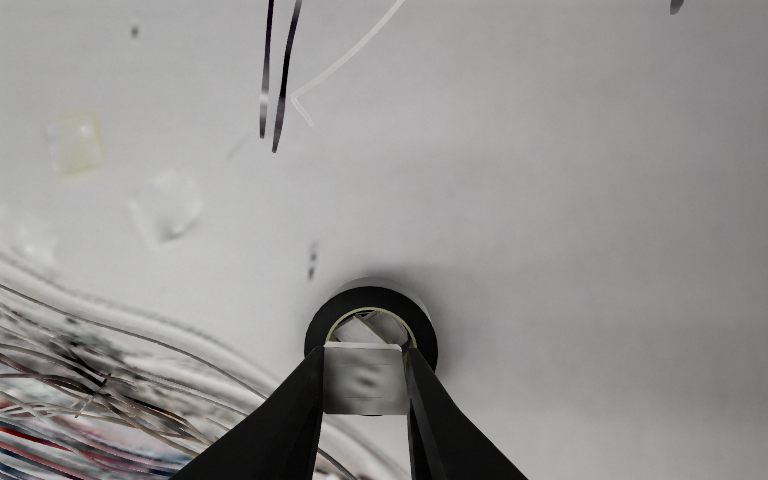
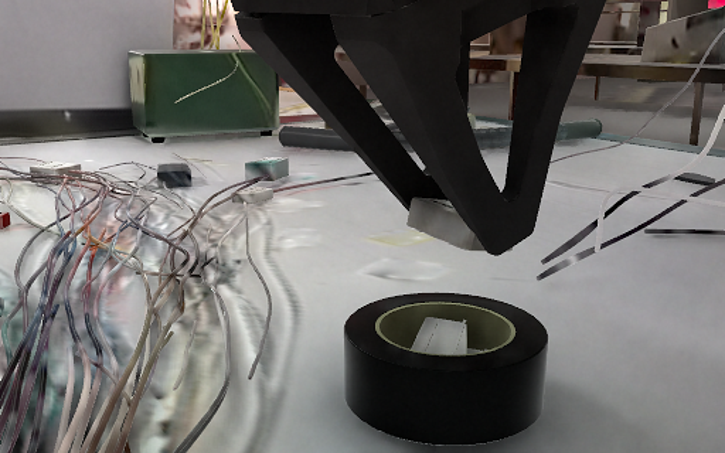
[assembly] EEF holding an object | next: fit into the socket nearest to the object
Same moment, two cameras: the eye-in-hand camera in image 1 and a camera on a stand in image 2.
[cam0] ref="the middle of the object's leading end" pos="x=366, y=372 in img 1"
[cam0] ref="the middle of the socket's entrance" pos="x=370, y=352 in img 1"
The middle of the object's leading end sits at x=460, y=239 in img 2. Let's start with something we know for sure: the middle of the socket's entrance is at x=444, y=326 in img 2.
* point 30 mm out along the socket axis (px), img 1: x=364, y=393
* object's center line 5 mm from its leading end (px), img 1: x=366, y=377
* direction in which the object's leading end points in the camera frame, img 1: [-0.01, 0.13, 0.99]
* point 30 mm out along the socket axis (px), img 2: x=447, y=224
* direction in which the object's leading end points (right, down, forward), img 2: [-0.19, 0.97, 0.17]
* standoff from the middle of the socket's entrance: 25.0 mm
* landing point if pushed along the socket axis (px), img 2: x=457, y=323
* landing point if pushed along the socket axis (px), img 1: x=371, y=342

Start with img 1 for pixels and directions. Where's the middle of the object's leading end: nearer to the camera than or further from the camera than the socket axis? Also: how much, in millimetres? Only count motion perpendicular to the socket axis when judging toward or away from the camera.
4.5 mm nearer

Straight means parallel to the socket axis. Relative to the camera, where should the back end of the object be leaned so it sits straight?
Away from the camera

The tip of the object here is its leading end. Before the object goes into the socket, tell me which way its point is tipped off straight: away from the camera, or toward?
Away

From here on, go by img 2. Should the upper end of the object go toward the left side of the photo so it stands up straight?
Yes
